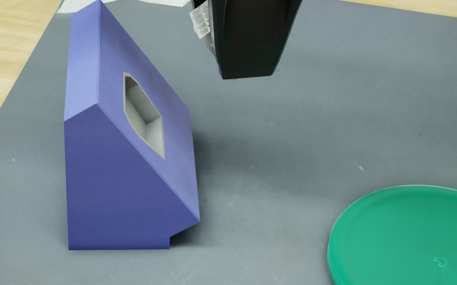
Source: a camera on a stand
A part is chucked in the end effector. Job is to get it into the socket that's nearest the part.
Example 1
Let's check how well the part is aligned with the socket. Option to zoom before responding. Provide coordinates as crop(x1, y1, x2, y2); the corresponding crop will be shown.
crop(50, 0, 300, 250)
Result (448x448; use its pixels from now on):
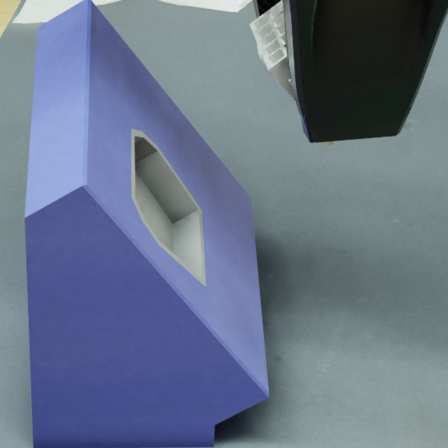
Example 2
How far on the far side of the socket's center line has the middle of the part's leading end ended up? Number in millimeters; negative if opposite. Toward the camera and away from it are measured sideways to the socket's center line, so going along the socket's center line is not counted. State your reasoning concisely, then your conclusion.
Leading end at (285, 86), socket at (168, 205)
Gap along the axis ≈ 32.2 mm
Pushed straight in, it lands at (163, 154)
Its miss has a component of 21.1 px away from the camera
Scale that way ≈ 1.43 px/mm
Offset = 21.1 / 1.43 = 14.8 mm
=> 14.8
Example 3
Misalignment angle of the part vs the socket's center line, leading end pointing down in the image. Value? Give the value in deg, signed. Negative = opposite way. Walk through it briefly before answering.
Leading end at (285, 86)
10 mm back along its center line: (322, 59)
If it were straight, that would be at (324, 64)
The difference has a component of 5.9 px up in the image
At about 4.6 px/mm, that's 5.9 / 4.6 = 1.3 mm
Its tail end leans asin(1.3 / 10) = 7° that way, so its leading end points down in the image
=> 7
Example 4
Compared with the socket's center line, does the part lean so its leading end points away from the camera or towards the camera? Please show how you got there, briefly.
If it were straight, the part would be seen about 76° from end-on
It's seen about 82° from end-on
Its tail end leans 82 - 76 = 6° away from the camera, so its leading end points towards the camera
=> towards
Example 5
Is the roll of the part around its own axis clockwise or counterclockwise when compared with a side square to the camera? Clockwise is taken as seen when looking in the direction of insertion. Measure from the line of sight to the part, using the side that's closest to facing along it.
counterclockwise
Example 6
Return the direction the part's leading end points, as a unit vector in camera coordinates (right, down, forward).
[-0.80, 0.57, 0.18]
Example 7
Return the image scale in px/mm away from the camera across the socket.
1.5
